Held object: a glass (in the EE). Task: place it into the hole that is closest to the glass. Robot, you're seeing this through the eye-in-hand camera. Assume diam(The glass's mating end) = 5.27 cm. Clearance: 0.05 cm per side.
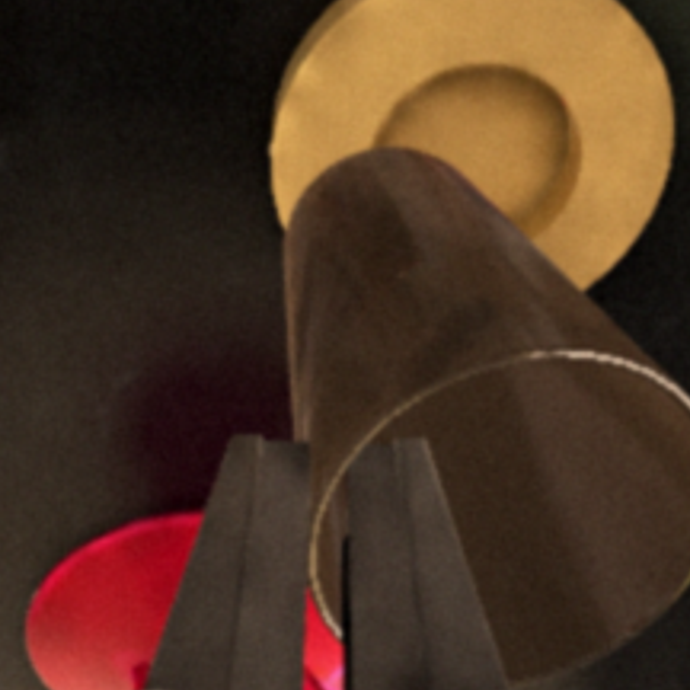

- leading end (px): x=384, y=242
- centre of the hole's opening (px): x=475, y=168
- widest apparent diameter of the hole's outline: 219 px
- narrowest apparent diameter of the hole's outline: 191 px
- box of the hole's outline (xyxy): [367, 63, 582, 260]
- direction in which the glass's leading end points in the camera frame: [-0.17, -0.45, 0.88]
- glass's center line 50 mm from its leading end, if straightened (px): x=410, y=362
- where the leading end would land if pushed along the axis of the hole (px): x=382, y=233
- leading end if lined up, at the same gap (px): x=478, y=177

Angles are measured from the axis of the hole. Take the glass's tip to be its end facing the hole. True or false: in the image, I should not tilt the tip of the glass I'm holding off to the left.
True

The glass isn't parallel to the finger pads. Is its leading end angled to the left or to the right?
left

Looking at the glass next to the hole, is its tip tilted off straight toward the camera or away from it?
Its tip is tilted off away from the camera.

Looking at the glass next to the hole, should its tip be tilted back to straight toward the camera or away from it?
Its tip should be tilted back toward the camera.

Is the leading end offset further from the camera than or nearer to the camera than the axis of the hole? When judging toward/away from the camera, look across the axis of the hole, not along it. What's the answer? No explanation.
further

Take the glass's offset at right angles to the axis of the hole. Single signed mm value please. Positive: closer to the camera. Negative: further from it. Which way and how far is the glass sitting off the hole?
-9.6
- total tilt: 8°
